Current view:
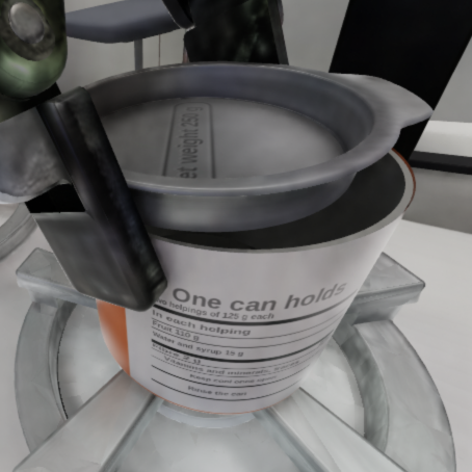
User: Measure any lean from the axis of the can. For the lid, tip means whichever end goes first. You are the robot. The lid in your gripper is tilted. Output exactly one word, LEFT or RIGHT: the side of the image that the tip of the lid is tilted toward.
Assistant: LEFT
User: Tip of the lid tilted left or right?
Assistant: Left
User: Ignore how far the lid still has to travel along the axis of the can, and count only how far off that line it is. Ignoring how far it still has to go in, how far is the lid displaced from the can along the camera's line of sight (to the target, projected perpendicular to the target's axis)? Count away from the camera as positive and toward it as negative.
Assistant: +1.4 mm
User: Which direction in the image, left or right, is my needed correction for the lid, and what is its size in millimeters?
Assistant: Right, 6.2 mm
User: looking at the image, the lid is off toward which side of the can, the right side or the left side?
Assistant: the left side
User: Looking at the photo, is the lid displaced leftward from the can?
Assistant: Yes
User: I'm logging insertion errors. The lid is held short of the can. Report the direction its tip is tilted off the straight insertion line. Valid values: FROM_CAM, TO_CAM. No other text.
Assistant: FROM_CAM
